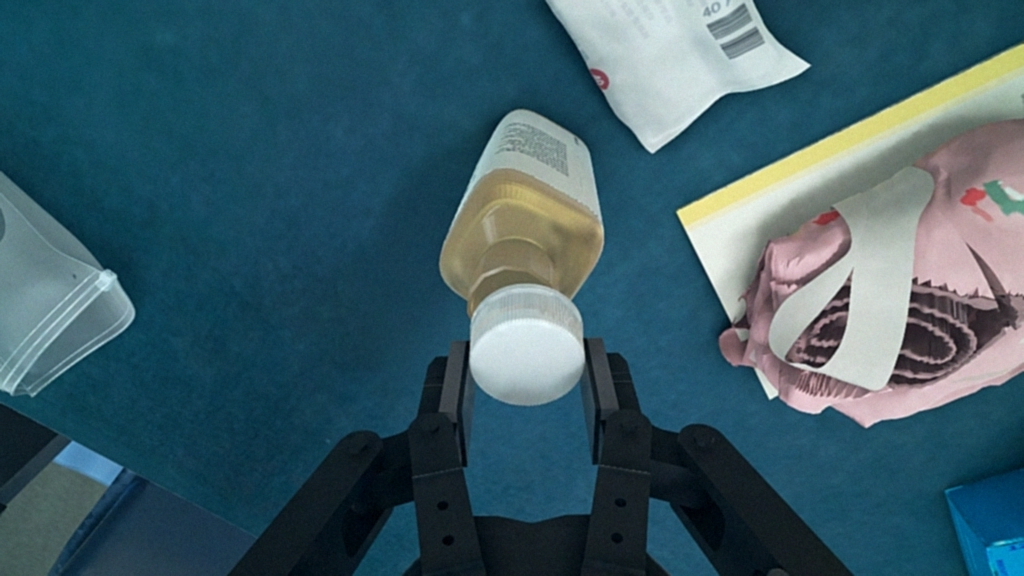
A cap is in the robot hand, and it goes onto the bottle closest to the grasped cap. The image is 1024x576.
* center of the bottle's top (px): (512, 307)
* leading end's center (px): (526, 329)
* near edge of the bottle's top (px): (516, 266)
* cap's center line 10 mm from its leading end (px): (526, 348)
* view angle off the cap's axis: 38 deg
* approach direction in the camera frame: [0.07, -0.48, 0.88]
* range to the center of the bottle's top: 20.2 cm
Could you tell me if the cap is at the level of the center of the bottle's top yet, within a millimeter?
no
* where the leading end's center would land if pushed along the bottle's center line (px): (527, 318)
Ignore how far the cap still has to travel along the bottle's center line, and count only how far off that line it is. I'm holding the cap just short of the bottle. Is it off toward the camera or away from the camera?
It's off away from the camera.
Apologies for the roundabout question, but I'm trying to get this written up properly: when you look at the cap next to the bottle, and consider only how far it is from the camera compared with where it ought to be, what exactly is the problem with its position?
It's too far from the camera
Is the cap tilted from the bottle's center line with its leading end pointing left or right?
left
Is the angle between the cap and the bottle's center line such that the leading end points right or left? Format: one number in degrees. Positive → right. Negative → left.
-4
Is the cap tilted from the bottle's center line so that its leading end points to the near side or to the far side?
near side
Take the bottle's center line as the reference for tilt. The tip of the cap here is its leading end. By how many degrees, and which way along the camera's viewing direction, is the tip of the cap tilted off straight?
5° toward the camera
